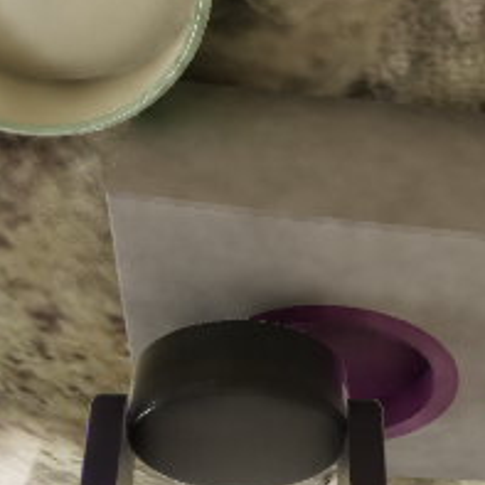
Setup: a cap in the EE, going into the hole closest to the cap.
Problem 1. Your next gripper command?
Swing the cap's back end 8° to the left, pivoting on its leading end. Shift the cap 17.7 mm to the right and 8.4 mm away from the viewer. Then slide it straight in.
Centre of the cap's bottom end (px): (239, 382)
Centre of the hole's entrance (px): (331, 383)
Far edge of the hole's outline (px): (319, 432)
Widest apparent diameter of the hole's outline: 206 px
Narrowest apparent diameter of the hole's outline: 111 px
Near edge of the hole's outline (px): (345, 322)
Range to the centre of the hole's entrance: 16.0 cm
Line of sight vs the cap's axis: 57°
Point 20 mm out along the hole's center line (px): (321, 470)
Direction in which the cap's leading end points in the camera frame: [0.04, -0.59, 0.81]
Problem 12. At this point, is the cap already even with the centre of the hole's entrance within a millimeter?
No
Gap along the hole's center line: 8.1 mm
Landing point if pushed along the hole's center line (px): (246, 348)
